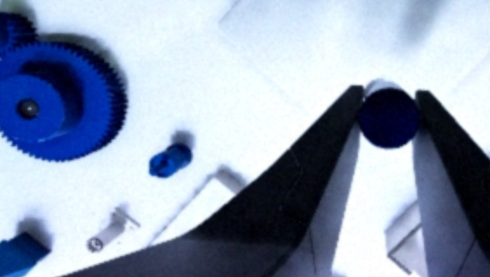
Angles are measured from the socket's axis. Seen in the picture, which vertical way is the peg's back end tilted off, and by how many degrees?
Up, 6°
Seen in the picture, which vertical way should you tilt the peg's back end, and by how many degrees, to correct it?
Down, 6°
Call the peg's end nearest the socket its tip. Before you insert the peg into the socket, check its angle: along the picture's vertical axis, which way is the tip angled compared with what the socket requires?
Down
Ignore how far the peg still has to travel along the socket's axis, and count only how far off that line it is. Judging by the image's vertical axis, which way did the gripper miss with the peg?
Up
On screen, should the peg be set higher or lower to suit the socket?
lower
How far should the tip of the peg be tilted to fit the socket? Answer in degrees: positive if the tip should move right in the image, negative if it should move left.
-3°
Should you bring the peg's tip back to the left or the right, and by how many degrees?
The left, 3°
